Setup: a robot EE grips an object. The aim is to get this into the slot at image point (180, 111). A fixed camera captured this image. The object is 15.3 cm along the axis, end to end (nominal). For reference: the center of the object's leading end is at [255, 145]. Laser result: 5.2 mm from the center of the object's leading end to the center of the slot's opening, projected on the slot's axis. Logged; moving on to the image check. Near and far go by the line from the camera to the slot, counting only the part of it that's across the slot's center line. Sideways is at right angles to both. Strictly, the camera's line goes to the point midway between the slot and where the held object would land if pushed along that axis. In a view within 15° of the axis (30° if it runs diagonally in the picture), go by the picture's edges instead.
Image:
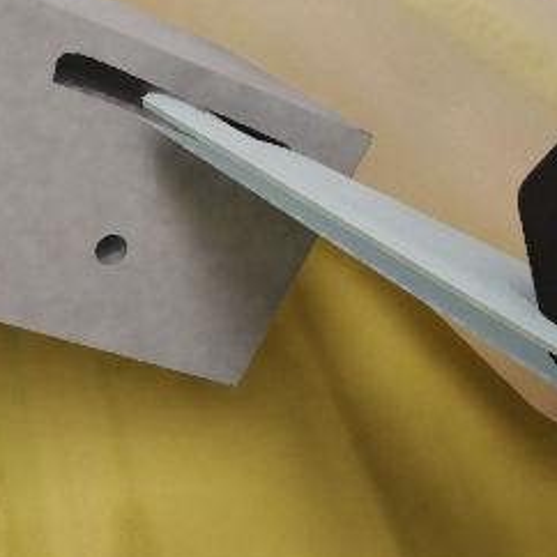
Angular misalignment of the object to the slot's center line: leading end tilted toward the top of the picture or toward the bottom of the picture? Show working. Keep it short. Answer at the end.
Leading end at [255, 145]
50 mm back along its center line: [521, 290]
If it were straight, that would be at [499, 334]
The difference has a component of 48.4 px toward the top of the picture
At about 10.32 px/mm, that's 48.4 / 10.32 = 4.7 mm
Its rear end leans asin(4.7 / 50) = 5° that way, so its leading end points toward the bottom of the picture
Answer: Down

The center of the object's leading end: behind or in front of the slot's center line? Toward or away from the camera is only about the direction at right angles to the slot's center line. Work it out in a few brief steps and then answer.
Leading end at [255, 145], slot at [180, 111]
Gap along the axis ≈ 5.2 mm
Pushed straight in, it lands at [239, 133]
Its miss has a component of 59.6 px away from the viewer
Scale that way ≈ 5.5 px/mm
Offset = 59.6 / 5.5 = 10.8 mm
Answer: Behind

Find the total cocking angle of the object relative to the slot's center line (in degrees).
6
